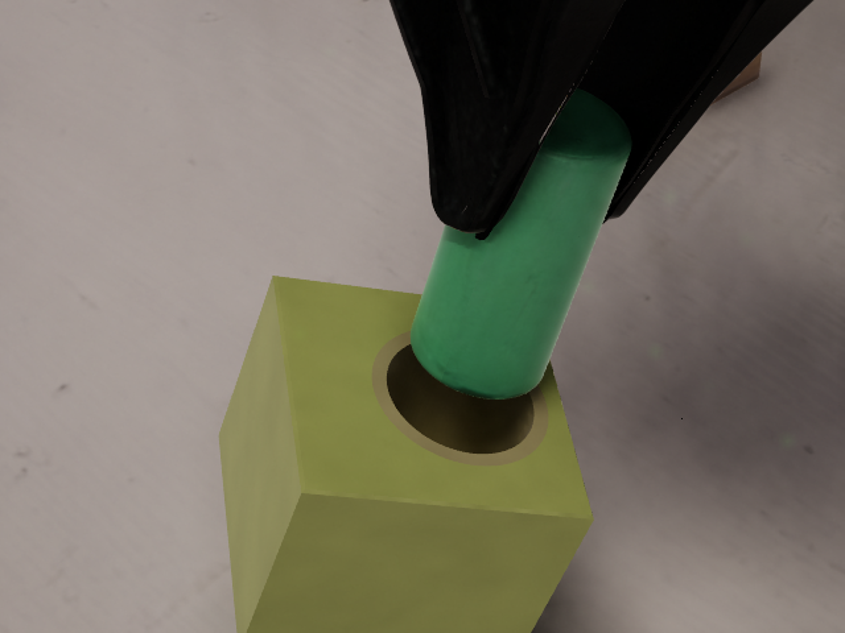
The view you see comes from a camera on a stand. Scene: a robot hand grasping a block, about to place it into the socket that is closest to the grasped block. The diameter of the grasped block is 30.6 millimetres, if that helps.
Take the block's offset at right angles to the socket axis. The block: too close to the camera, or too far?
Too far
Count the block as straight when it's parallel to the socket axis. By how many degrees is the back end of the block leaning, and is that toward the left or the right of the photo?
4°, toward the left.
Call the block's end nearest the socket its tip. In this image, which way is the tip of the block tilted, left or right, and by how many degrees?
Right, 4 degrees
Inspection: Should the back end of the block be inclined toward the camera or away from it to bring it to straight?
The back end should be inclined 3° toward the camera.
